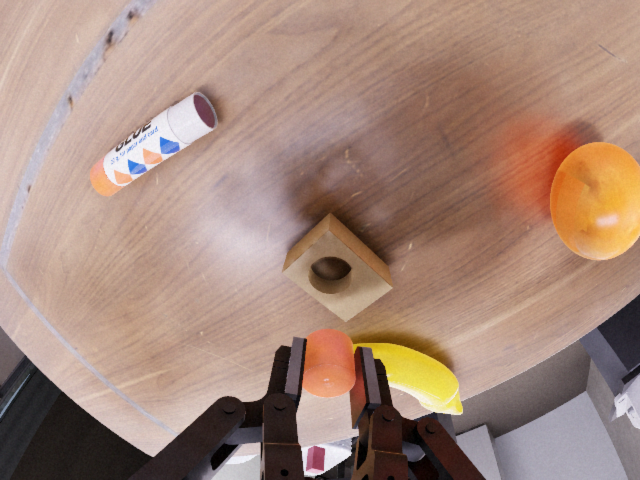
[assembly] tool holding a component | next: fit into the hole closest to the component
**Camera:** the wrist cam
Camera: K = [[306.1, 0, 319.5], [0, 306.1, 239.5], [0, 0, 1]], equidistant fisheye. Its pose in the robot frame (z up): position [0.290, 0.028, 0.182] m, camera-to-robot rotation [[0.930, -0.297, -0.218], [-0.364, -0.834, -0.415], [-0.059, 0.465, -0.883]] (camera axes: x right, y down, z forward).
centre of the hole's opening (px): (330, 276)
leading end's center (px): (327, 348)
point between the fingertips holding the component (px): (328, 363)
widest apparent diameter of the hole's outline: 45 px
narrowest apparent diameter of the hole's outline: 37 px
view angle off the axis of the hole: 34.5°
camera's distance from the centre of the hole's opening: 19.0 cm
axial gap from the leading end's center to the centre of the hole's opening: 44 mm
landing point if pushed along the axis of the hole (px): (330, 297)

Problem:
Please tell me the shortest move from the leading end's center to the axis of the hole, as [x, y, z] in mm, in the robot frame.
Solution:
[6.1, 15.9, 0.0]

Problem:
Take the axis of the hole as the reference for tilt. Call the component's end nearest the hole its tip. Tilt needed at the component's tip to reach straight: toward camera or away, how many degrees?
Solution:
Toward, 5.8°

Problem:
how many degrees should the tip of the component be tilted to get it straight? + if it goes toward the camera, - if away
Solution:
+5.8°

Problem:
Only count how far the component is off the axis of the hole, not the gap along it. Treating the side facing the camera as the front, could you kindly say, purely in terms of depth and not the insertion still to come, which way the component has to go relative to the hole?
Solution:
Toward the front

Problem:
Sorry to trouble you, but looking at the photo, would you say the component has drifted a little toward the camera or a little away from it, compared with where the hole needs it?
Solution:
away

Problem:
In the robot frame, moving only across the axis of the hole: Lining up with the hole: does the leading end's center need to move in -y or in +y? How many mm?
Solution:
+y, 16 mm

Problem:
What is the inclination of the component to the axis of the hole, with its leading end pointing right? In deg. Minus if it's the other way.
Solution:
-1.9
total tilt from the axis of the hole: 6.1°
